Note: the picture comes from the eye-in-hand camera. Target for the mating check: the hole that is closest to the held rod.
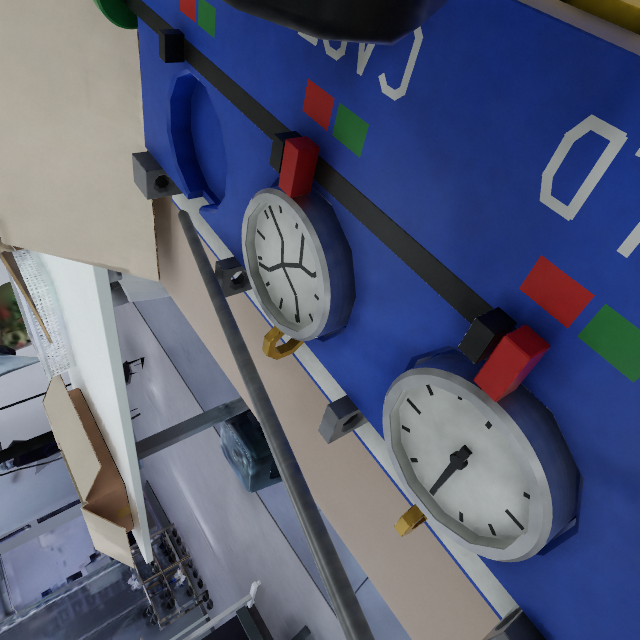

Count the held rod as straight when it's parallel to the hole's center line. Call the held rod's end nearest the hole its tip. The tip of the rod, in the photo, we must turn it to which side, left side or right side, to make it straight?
left
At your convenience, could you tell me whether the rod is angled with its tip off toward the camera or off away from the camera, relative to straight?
Away
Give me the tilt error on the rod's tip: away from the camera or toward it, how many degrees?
Away from the camera, 16°
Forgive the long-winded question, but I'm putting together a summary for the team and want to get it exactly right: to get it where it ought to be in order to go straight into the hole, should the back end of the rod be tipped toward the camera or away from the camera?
Away
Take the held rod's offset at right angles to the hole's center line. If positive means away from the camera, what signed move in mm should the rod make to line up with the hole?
-8 mm
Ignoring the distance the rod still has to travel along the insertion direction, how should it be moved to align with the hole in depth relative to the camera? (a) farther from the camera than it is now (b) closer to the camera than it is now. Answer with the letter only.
b
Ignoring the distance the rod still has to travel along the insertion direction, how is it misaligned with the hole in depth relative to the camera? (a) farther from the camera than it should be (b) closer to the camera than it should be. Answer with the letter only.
a
